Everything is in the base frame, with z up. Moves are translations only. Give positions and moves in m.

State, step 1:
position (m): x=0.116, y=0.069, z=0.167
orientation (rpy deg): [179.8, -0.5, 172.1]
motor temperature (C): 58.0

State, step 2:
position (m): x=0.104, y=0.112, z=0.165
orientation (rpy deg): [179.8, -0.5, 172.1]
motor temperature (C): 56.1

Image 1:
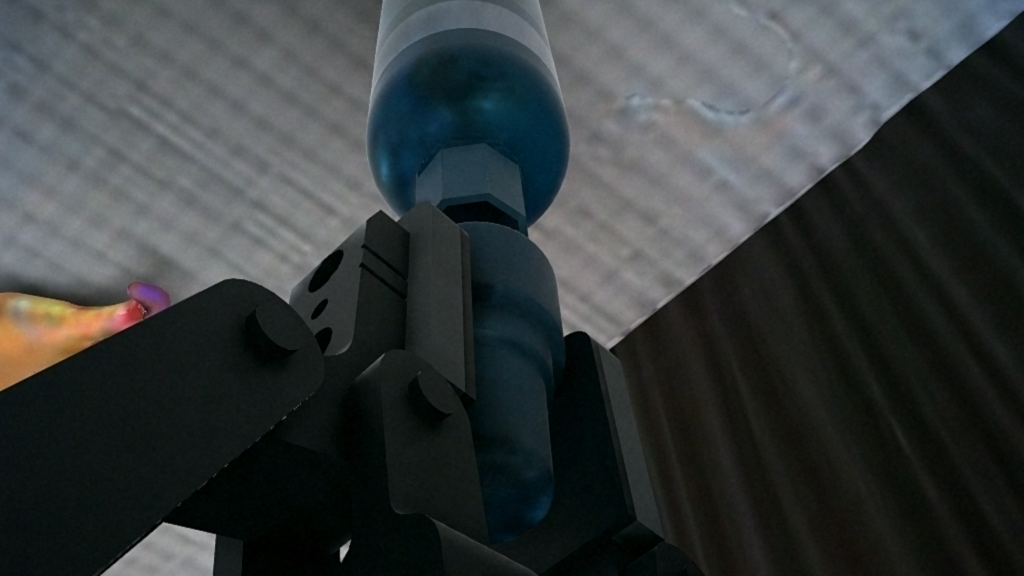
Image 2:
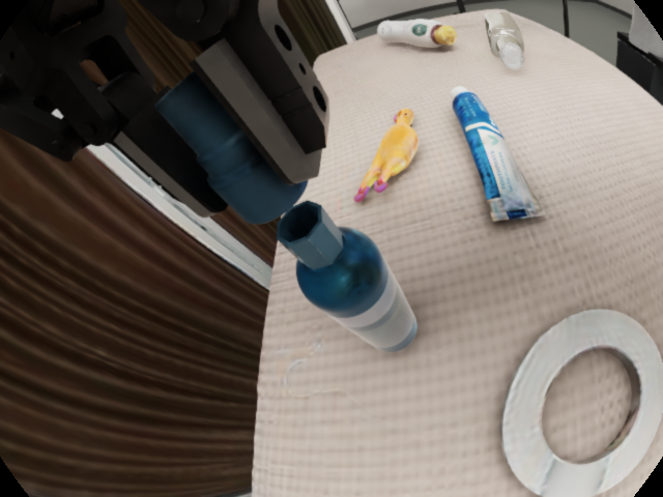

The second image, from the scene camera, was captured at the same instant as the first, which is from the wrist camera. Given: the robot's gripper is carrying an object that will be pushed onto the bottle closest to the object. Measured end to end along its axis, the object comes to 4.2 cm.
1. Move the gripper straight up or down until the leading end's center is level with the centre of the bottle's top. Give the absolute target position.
x=0.104, y=0.112, z=0.149
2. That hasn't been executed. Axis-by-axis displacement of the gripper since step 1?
x=-0.012, y=0.043, z=-0.002
